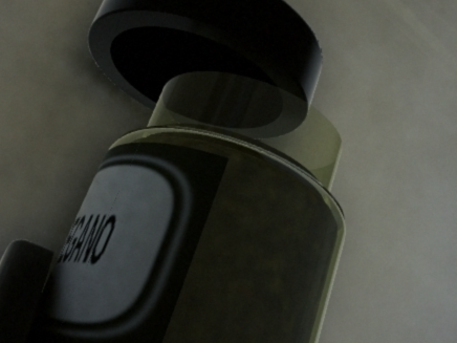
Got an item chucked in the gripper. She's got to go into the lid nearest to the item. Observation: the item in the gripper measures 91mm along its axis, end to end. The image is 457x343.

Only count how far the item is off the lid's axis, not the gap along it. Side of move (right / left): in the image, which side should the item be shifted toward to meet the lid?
Left

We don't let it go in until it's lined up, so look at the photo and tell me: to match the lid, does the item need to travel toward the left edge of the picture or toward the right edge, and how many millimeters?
Toward the left edge, 12.5 mm

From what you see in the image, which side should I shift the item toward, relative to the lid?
The left

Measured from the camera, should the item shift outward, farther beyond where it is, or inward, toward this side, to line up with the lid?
Outward

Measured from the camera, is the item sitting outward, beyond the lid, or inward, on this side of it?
Inward

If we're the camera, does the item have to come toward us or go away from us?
away from us
